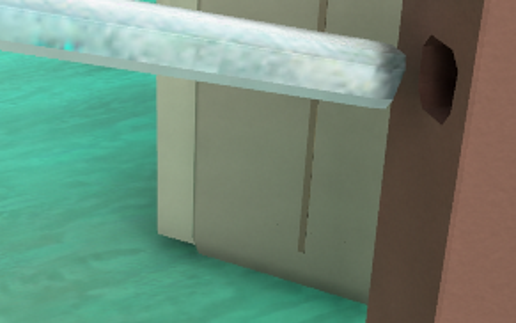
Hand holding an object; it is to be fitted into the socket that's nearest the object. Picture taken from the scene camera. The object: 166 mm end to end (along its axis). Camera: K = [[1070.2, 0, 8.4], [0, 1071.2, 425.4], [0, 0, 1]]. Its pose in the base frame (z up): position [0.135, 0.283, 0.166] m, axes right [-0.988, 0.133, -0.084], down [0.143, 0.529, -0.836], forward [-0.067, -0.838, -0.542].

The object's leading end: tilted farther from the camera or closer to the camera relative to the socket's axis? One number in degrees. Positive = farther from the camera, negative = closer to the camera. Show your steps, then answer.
If it were straight, the object would be seen about 71° from end-on
It's seen about 67° from end-on
Its tail end leans 71 - 67 = 4° closer to the camera, so its leading end points farther from the camera
So: 4

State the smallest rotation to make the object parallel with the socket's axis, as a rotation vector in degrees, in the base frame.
[2, 14, 0]

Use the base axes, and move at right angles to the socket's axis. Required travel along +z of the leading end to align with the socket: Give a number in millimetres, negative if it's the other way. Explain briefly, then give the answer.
Move down in the image ≈ 0.9 mm, along [0.03, 0.29, -0.96]
Move farther from the camera ≈ -6.5 mm, along [-0.11, -0.95, -0.29]
z: 0.9 × -0.96 + -6.5 × -0.29 = 1.0 mm
So: 1.0

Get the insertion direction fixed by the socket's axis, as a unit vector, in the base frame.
[-0.99, 0.11, 0.00]

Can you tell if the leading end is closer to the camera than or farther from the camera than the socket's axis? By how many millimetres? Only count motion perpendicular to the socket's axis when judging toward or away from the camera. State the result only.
6.5 mm farther

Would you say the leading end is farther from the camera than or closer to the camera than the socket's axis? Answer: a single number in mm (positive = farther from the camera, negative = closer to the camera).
6.5

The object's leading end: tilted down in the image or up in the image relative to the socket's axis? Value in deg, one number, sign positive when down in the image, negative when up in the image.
14

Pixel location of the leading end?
(389, 77)

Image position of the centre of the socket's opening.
(436, 80)

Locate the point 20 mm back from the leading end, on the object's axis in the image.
(237, 51)

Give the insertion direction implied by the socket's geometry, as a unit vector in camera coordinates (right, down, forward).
[1.00, -0.08, -0.03]

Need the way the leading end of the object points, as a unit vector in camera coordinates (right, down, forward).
[0.99, 0.12, 0.12]

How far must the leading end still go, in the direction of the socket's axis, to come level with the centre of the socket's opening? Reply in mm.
3.6 mm

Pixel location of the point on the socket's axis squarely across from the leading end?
(407, 83)

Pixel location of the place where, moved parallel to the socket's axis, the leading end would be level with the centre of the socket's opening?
(417, 74)

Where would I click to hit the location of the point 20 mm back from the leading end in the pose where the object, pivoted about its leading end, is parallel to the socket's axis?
(231, 91)
